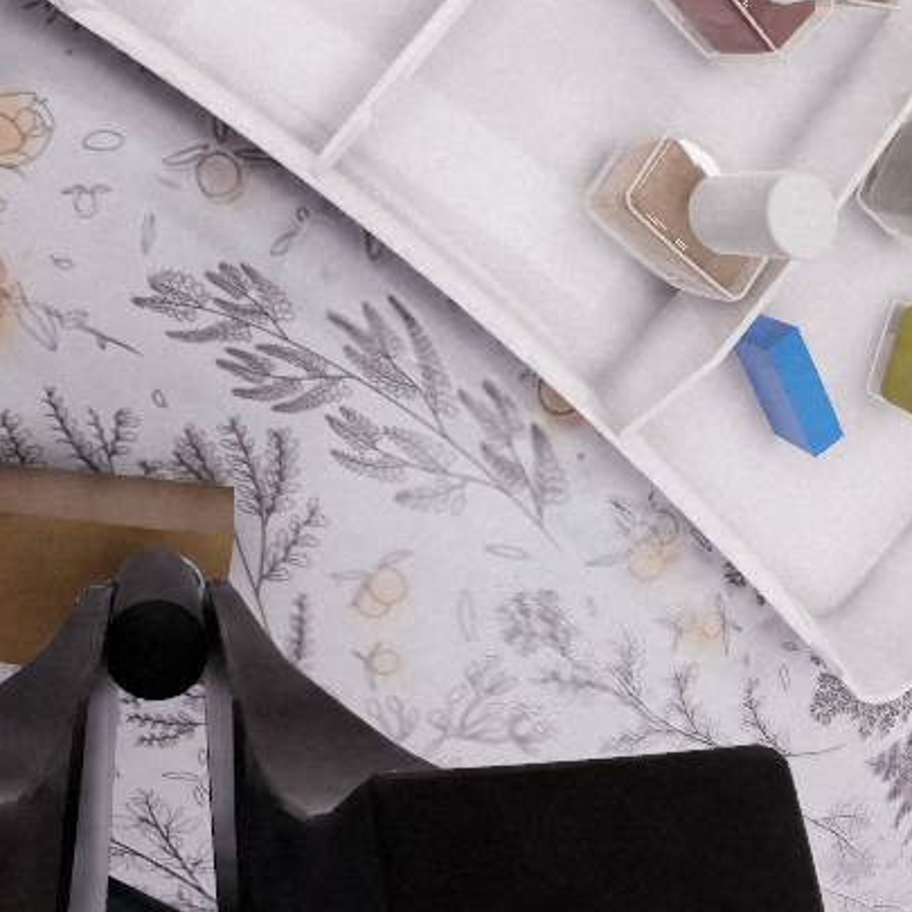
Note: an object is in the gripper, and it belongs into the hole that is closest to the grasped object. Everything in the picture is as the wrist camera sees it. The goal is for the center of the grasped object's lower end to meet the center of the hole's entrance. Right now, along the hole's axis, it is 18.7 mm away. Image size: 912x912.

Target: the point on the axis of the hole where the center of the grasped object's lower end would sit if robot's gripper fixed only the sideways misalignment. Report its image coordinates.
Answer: (156, 634)

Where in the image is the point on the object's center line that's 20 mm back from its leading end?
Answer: (155, 620)

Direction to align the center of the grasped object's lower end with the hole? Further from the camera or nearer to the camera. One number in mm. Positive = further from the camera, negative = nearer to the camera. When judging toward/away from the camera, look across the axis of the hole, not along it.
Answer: 9

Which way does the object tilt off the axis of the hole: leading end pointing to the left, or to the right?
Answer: Left

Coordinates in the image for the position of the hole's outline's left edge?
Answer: (124, 584)

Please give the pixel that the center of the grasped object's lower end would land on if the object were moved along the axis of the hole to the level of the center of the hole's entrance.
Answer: (162, 549)

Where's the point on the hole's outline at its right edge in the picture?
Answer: (201, 597)

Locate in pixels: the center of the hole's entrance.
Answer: (163, 591)

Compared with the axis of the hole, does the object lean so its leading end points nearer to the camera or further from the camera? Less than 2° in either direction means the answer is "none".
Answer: Further

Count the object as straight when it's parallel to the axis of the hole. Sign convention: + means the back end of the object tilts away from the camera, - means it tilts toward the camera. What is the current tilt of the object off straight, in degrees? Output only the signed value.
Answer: -11.7

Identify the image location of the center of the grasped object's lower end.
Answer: (155, 590)
